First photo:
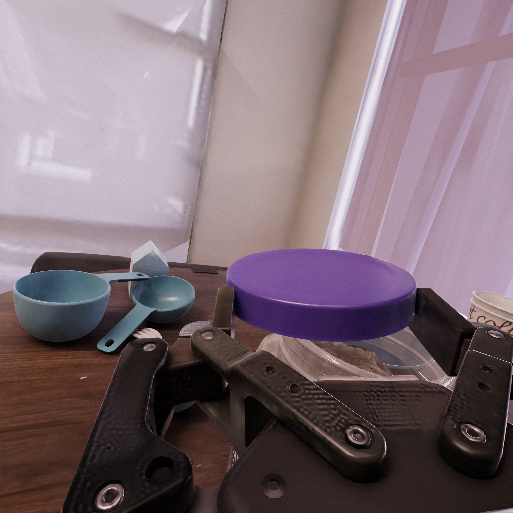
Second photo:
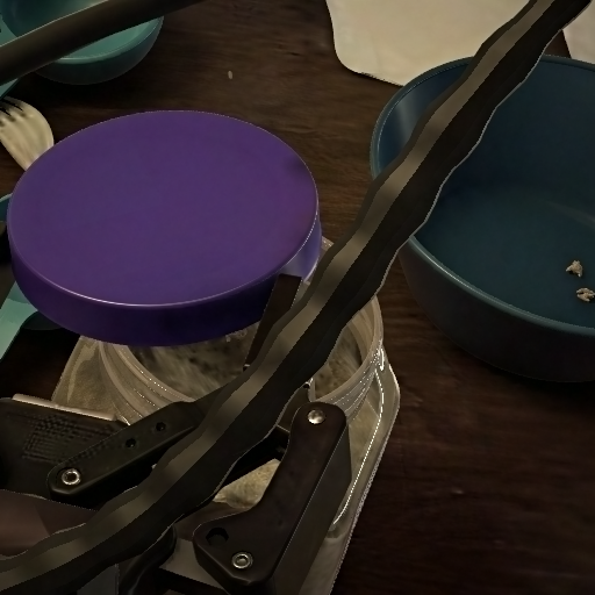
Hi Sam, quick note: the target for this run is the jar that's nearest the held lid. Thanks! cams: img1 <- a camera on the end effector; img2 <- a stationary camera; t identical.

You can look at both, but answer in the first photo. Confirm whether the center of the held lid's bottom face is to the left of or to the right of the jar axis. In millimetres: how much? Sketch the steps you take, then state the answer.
Lower end at (316, 296), jar at (367, 330)
Gap along the axis ≈ 11.1 mm
Pushed straight on, it lands at (311, 315)
Its miss has a component of 58.1 px left
Scale that way ≈ 1.98 px/mm
Offset = 58.1 / 1.98 = 29.3 mm
Answer: 29.3 mm left
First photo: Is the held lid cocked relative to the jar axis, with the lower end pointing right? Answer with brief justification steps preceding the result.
Lower end at (316, 296)
10 mm back along its center line: (317, 278)
If it were straight, that would be at (321, 278)
The difference has a component of 3.8 px left
At about 1.97 px/mm, that's 3.8 / 1.97 = 1.9 mm
Its rear end leans asin(1.9 / 10) = 11° that way, so its lower end points right
Answer: yes
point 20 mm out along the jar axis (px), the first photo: (378, 295)
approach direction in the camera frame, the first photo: [-0.21, 0.94, 0.26]
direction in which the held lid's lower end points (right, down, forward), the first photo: [-0.01, 0.97, 0.26]
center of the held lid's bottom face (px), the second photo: (166, 238)
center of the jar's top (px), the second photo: (246, 306)
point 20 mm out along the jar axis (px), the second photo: (256, 260)
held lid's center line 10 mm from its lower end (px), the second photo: (163, 213)
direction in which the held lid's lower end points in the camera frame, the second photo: [0.03, 0.74, 0.68]
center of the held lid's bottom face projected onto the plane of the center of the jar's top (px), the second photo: (162, 263)
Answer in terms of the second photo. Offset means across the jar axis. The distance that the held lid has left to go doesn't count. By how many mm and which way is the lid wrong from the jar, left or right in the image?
27.5 mm left
